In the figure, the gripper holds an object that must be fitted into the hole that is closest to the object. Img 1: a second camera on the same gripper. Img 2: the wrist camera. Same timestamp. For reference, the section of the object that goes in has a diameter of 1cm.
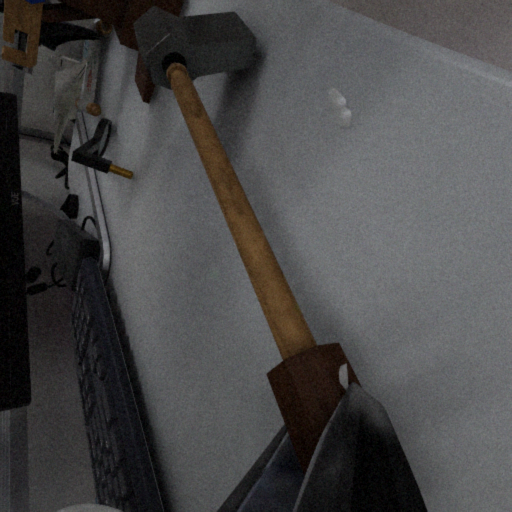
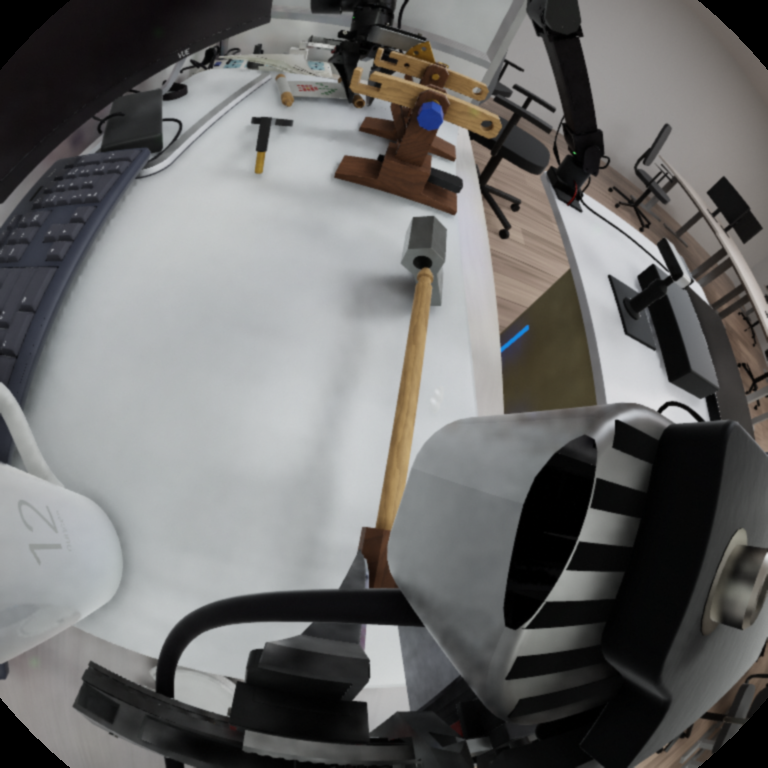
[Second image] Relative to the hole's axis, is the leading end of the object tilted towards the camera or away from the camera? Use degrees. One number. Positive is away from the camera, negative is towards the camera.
+1
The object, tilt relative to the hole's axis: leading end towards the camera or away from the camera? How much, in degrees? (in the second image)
1 degree away
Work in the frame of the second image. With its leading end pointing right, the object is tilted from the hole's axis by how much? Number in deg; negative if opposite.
+1
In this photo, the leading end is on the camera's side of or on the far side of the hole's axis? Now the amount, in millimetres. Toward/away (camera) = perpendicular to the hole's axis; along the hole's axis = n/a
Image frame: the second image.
2.4 mm to the camera's side
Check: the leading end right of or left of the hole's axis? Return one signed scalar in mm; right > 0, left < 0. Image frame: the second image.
+2.7
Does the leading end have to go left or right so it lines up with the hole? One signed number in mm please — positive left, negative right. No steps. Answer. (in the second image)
+2.7
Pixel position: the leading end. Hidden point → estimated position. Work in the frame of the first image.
(174, 68)
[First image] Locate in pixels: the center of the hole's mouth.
(174, 65)
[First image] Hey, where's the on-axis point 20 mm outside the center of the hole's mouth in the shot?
(184, 85)
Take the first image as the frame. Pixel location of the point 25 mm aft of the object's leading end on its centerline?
(187, 96)
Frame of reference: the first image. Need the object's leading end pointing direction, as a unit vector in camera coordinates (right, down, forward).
[-0.35, -0.79, 0.51]
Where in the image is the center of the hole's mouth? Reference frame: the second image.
(422, 262)
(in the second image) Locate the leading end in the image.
(426, 270)
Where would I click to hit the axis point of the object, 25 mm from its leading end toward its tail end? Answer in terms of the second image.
(422, 300)
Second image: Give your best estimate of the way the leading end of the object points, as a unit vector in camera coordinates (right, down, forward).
[0.17, -0.88, 0.44]
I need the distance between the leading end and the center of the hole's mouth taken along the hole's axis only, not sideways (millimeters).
9.3
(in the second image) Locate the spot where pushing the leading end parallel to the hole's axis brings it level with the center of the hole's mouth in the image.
(427, 260)
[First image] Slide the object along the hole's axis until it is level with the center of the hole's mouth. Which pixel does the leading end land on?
(170, 59)
